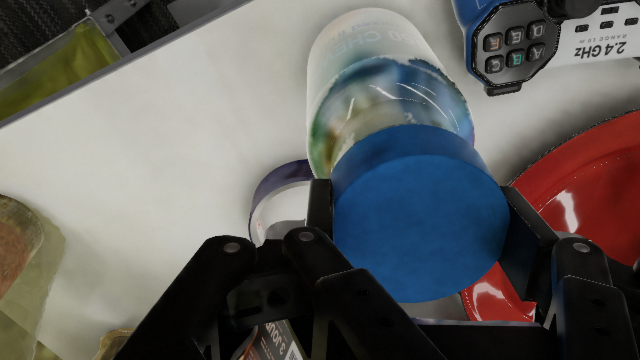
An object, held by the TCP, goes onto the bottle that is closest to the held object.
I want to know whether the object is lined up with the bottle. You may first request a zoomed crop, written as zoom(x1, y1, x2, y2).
zoom(280, 50, 550, 320)
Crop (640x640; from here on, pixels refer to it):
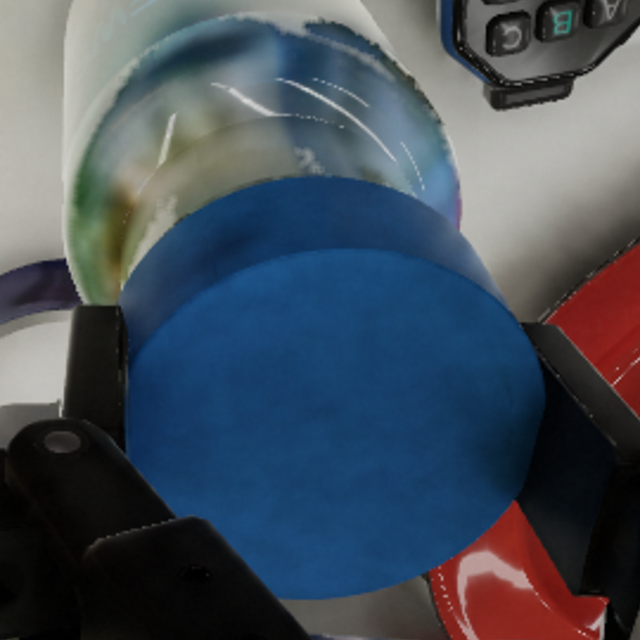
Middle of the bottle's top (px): (288, 322)
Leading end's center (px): (299, 354)
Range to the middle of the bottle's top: 17.6 cm
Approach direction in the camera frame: [-0.02, -0.55, 0.84]
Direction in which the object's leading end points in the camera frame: [0.01, -0.50, 0.86]
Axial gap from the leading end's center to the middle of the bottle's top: 7.0 mm
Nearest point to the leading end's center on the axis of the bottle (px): (296, 348)
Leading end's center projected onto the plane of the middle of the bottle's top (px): (292, 329)

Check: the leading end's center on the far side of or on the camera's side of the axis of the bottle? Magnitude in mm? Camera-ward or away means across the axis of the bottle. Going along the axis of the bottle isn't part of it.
1.4 mm to the far side

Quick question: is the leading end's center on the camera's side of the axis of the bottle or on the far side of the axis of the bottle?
Far side

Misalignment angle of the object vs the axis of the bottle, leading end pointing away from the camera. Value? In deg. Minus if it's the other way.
3

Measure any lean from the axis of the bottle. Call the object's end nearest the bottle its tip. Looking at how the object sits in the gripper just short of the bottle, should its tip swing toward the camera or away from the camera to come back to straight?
Its tip should swing 3° toward the camera.
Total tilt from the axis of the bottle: 3°
